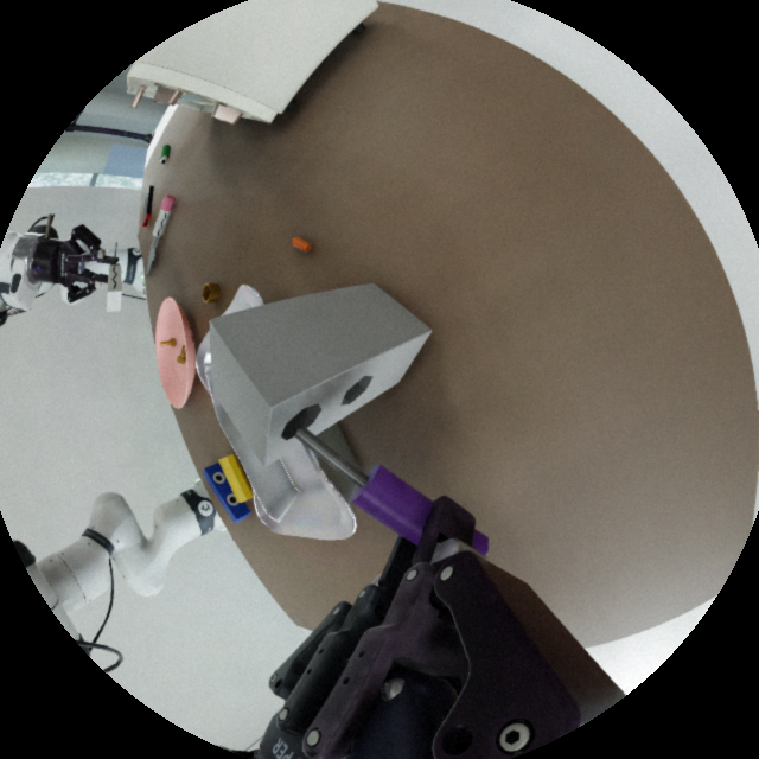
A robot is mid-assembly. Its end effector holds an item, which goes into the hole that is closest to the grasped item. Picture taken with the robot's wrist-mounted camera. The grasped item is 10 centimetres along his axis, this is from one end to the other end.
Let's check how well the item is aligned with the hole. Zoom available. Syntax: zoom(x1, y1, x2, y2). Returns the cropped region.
zoom(250, 410, 480, 640)
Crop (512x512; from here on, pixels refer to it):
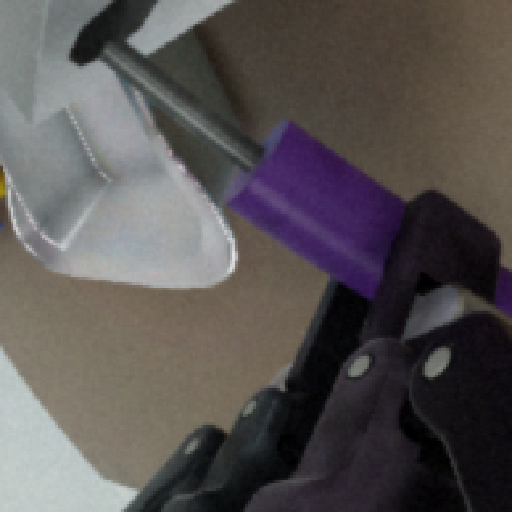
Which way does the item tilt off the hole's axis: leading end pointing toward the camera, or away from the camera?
Toward
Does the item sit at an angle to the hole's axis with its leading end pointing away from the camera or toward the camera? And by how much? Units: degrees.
11° toward
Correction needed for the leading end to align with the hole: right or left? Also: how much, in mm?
3.6 mm right
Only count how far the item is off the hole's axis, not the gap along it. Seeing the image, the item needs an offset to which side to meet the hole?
The right
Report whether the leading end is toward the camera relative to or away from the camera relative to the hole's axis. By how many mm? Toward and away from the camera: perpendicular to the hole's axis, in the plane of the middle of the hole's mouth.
7.2 mm toward
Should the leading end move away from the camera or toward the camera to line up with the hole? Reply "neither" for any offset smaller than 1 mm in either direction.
Away
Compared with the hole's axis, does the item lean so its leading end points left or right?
Left
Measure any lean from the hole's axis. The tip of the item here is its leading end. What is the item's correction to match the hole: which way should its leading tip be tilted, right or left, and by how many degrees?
Right, 10 degrees
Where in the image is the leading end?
(105, 44)
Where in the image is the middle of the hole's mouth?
(114, 27)
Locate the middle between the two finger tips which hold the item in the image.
(418, 246)
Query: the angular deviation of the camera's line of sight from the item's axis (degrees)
81
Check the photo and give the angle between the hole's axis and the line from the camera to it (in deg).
70
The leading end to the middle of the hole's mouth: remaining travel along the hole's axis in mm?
4.1 mm
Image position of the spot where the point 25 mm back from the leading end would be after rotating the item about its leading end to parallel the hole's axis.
(192, 143)
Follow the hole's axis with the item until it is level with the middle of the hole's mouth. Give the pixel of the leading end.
(92, 28)
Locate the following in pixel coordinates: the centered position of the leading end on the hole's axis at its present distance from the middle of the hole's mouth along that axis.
(126, 41)
